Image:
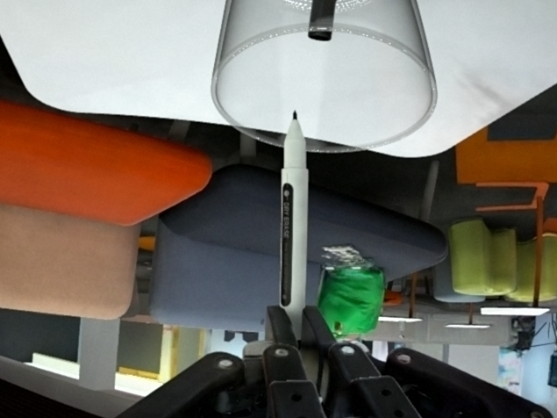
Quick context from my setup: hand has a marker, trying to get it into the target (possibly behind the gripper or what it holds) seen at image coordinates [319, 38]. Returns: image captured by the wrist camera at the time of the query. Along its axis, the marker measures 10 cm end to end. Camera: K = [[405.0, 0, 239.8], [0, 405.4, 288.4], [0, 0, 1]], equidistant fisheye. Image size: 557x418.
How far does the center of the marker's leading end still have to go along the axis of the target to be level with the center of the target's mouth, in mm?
33.8 mm

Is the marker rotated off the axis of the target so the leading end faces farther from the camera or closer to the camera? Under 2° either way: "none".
farther

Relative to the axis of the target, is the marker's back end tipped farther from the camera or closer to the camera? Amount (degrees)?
closer, 13°

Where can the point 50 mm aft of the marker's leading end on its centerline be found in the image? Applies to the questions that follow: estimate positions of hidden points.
x=294, y=228

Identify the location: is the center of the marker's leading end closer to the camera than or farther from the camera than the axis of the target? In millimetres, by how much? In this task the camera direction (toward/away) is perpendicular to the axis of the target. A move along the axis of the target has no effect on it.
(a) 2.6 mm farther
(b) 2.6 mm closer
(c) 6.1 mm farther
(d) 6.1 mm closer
d

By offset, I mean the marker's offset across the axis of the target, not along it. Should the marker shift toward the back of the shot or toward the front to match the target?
Toward the back

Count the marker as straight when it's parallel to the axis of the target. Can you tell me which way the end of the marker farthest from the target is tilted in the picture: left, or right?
Right

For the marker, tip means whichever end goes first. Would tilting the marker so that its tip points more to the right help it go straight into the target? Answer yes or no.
yes

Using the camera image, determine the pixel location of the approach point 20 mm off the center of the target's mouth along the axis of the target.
x=313, y=81

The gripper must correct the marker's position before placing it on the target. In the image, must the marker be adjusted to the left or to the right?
To the right

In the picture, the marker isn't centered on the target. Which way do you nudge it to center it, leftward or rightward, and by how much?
Rightward, 6.4 mm

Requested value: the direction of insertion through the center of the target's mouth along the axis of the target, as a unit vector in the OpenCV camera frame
[0.11, -0.92, -0.38]

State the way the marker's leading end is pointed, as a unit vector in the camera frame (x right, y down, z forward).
[0.01, -0.99, -0.15]

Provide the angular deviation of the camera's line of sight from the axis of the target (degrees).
76°

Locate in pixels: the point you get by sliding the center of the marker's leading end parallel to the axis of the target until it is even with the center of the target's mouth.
x=304, y=32

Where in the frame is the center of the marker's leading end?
x=294, y=109
